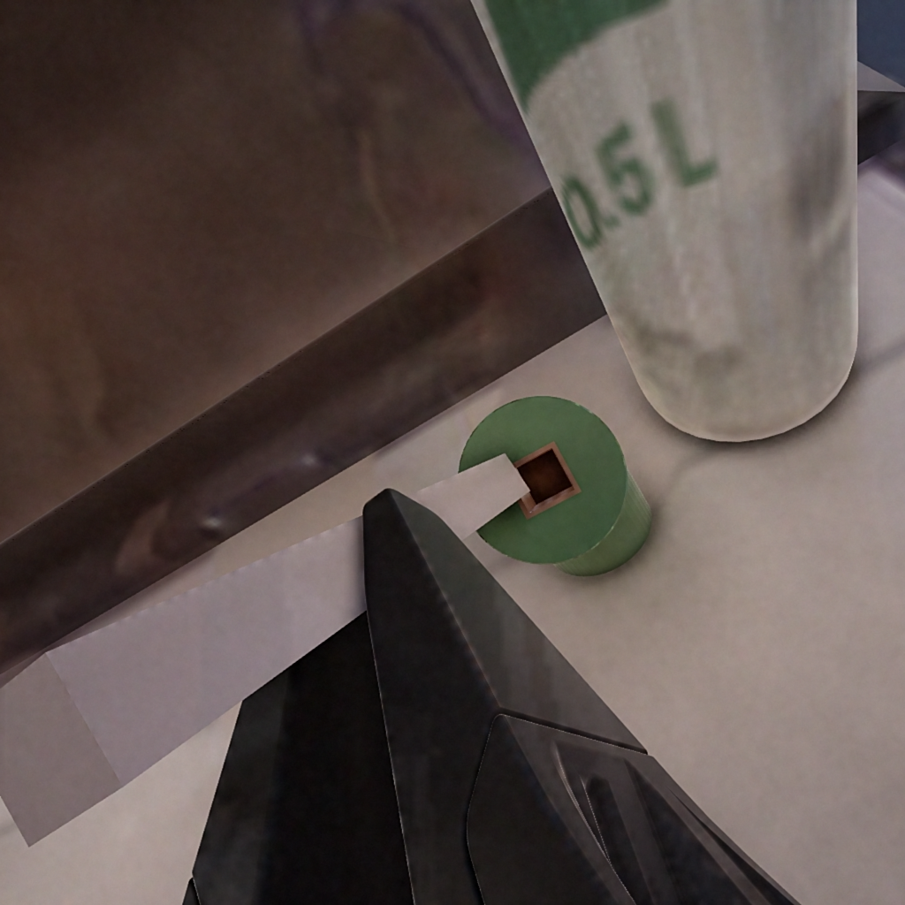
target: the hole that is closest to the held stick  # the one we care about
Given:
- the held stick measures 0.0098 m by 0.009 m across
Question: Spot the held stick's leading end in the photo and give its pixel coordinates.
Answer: [498, 485]
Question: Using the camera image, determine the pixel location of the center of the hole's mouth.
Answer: [540, 480]
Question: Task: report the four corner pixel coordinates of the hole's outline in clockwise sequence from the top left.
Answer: [506, 471], [551, 447], [574, 489], [529, 513]
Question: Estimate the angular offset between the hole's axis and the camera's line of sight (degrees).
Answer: 6
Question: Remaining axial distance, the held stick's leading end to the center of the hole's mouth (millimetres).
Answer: Hard to tell from nearly end-on: roughly 0 to 8 mm. A look from the side would settle it.
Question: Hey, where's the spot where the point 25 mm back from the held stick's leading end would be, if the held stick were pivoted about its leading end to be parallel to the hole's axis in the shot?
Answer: [477, 495]
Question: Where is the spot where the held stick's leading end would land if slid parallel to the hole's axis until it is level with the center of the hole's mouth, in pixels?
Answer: [500, 484]
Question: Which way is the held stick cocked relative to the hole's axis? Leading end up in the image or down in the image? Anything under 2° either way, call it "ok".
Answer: Up
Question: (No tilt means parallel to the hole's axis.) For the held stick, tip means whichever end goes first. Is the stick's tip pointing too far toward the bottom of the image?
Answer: No
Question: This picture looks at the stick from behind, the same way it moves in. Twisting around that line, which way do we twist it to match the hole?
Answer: Clockwise.
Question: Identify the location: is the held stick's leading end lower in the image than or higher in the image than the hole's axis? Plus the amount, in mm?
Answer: 0.8 mm lower
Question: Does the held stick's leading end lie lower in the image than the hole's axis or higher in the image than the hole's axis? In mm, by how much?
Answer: 0.8 mm lower
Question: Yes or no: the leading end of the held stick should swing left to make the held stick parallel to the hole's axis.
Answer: Yes
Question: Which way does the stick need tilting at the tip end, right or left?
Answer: Left
